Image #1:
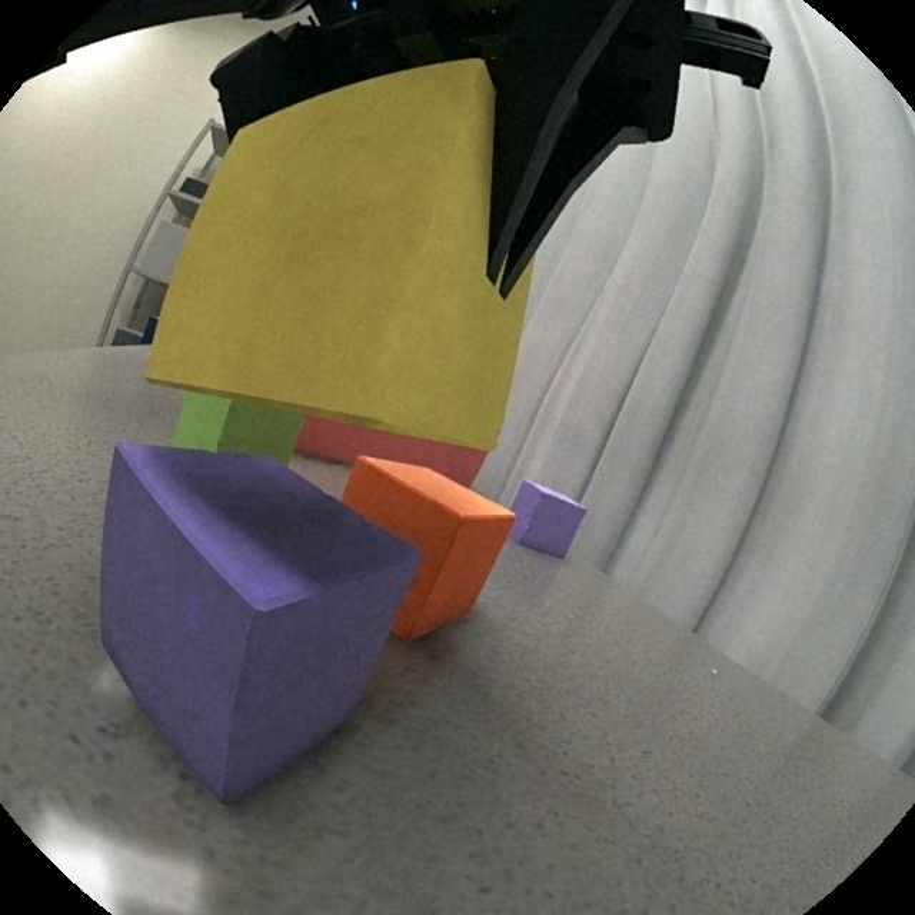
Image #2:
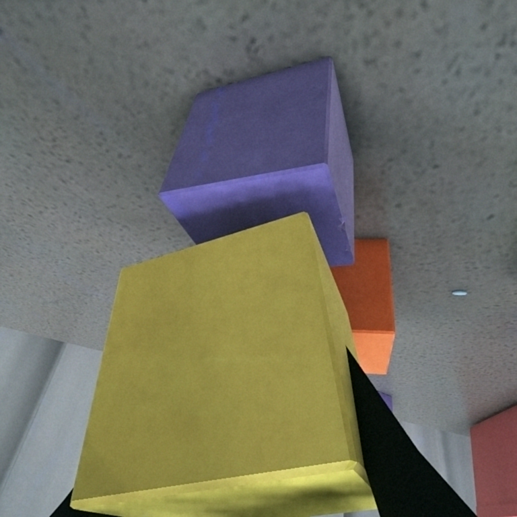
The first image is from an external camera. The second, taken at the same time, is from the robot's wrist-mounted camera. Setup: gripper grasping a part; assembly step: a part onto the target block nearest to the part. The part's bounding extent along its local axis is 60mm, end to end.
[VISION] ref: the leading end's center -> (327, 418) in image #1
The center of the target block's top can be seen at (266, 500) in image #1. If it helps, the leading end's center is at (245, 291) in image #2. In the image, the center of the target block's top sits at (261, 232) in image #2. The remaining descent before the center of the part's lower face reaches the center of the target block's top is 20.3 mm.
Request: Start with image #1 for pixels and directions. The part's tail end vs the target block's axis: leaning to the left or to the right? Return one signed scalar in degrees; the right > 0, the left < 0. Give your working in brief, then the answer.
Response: Leading end at (327, 418)
50 mm back along its center line: (387, 198)
If it were straight, that would be at (430, 200)
The difference has a component of 38.3 px to the left
At about 4.56 px/mm, that's 38.3 / 4.56 = 8.4 mm
Its tail end leans asin(8.4 / 50) = 10° that way, so its leading end points to the right
Answer: -10
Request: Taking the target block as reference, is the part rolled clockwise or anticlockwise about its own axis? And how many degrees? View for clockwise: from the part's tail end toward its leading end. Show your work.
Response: Across its leading end, its midline runs from (240, 400) to (460, 445)
Matched to the target block, that would run from (242, 401) to (459, 445)
So it's rolled about 1° anticlockwise
Answer: 1° anticlockwise
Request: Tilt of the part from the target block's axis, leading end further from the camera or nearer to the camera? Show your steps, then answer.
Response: If it were straight, the part would be seen about 83° from end-on
It's seen about 90° from end-on
Its tail end leans 90 - 83 = 7° further from the camera, so its leading end points nearer to the camera
Answer: nearer
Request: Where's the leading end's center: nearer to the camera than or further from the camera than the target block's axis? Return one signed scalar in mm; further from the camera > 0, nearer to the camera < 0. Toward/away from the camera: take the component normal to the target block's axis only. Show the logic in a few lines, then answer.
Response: Image #1: leading end at (327, 418), target block at (266, 500)
Image #2: leading end at (245, 291), target block at (261, 232)
Let g be the gap along the axis, d the offset away from image #1's camera, and s the offset to the right in image #1
s ≈ 6.2 mm
In image #1 it looks 19.0 mm out along the axis: 0.93 g + 0.35 d - 0.01 s = 19.0
In image #2 it looks -2.3 mm across the axis (right is positive): 0.92 d - 0.39 s = -2.3
Solving: g = 20.4 mm, d = 0.1 mm
Answer: 0.1
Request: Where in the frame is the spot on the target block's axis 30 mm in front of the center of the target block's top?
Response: (317, 360)
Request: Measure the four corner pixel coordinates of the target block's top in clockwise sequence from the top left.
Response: (113, 439), (271, 454), (427, 551), (260, 609)
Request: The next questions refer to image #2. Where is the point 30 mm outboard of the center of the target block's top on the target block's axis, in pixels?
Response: (249, 311)
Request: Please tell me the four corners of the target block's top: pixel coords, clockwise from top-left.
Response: (155, 194), (327, 163), (355, 266), (219, 277)
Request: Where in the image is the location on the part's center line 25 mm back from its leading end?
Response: (248, 364)
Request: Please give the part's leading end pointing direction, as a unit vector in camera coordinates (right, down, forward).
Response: [-0.06, -0.77, 0.64]
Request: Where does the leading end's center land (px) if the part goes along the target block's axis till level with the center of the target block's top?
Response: (253, 241)
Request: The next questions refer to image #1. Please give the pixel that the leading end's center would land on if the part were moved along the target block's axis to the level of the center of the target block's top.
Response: (294, 510)
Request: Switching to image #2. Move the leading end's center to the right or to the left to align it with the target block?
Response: right
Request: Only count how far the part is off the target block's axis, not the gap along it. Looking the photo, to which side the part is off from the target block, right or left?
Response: Left
